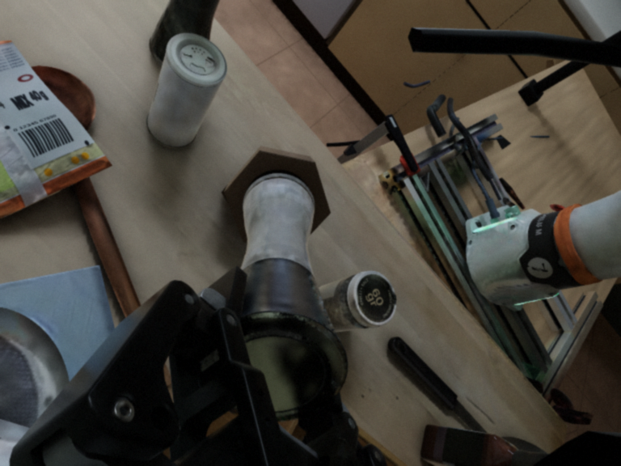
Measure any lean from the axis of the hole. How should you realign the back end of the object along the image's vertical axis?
Tilt it up
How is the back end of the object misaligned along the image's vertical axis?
Tilted down
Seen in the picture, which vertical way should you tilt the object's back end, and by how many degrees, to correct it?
Up, 8°
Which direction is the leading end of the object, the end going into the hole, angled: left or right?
right
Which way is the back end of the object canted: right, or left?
It's canted left.
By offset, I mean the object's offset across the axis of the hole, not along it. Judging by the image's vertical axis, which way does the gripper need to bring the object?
Down
